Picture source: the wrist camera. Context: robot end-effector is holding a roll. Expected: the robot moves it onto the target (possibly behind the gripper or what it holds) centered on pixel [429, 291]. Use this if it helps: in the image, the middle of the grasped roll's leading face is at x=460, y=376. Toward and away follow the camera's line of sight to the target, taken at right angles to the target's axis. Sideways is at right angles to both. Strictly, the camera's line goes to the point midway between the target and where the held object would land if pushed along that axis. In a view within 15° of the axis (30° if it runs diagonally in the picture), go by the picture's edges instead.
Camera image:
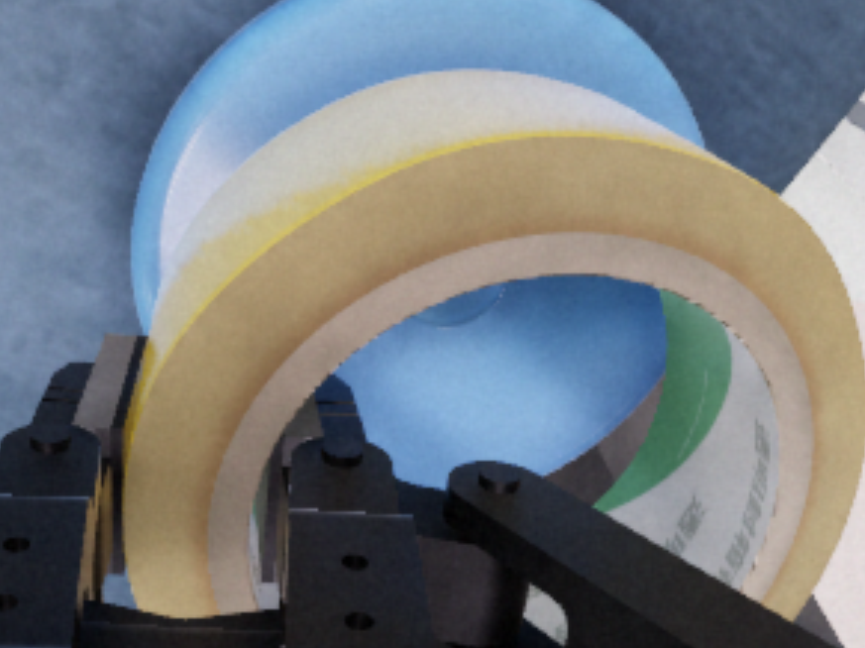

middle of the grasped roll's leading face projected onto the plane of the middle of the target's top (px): x=454, y=358
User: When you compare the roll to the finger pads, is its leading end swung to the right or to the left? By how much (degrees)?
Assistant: left, 0.1°
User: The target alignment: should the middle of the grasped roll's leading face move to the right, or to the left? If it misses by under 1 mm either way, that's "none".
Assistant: none
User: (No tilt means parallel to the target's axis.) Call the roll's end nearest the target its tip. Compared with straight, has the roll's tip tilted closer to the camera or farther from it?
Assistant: Farther from the camera.
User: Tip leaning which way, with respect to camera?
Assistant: Away from the camera.
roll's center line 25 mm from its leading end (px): x=492, y=449
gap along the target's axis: 6.3 mm
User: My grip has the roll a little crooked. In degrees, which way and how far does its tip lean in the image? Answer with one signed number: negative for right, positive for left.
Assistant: 2.6°
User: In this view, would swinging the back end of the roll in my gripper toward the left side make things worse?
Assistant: No
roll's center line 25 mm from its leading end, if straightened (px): x=487, y=458
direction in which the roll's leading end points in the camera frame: [-0.01, -0.34, 0.94]
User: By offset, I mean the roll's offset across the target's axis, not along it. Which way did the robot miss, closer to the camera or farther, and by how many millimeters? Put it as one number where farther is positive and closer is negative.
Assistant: +14.7 mm
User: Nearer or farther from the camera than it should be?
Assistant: farther
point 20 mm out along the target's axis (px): x=447, y=347
